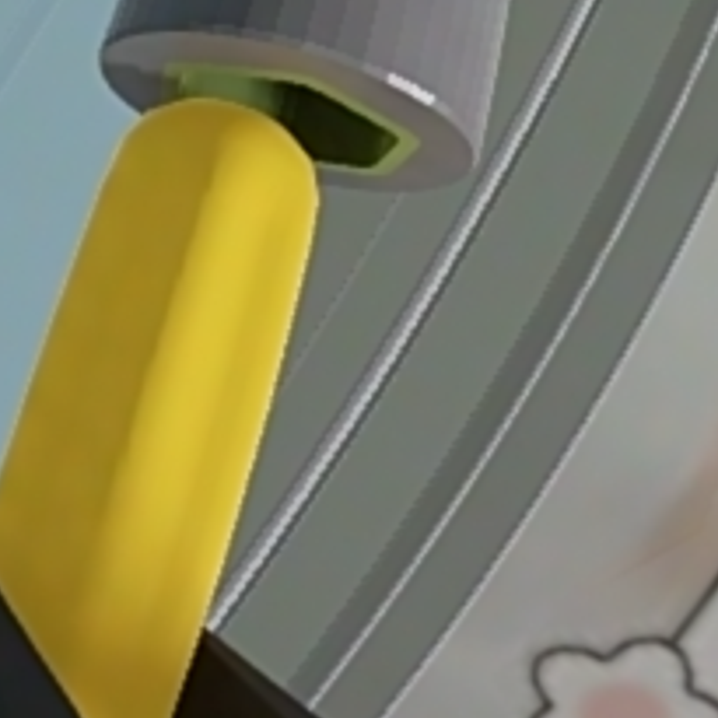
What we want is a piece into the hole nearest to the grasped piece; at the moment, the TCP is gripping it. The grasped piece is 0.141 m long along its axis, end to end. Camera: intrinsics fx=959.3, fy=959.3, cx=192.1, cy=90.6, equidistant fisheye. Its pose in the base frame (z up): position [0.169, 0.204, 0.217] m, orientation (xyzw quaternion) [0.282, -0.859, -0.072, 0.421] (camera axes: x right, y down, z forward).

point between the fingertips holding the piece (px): (32, 638)
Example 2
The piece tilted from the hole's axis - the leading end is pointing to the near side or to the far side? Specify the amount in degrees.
far side, 9 degrees
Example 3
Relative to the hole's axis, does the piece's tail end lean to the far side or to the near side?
near side
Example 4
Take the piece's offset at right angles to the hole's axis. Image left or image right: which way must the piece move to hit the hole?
Image right
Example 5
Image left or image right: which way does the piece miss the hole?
Image left
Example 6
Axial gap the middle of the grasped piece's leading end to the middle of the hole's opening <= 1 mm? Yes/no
yes
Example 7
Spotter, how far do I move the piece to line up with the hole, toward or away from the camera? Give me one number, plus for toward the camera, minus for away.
+2.2 mm
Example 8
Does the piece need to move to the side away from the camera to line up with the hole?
No
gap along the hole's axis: 0.8 mm
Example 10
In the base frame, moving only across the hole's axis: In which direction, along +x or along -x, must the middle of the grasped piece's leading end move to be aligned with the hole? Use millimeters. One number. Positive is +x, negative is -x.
-0.3
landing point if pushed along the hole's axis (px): (234, 117)
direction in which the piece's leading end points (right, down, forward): [0.28, -0.84, 0.47]
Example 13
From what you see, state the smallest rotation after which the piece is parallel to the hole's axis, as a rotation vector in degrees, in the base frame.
[-5, -3, 8]
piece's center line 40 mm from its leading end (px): (81, 602)
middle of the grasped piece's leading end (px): (232, 125)
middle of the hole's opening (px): (283, 123)
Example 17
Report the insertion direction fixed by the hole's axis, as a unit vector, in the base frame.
[0.00, -0.94, -0.33]
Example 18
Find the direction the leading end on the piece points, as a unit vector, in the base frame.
[-0.14, -0.90, -0.41]
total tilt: 9 degrees
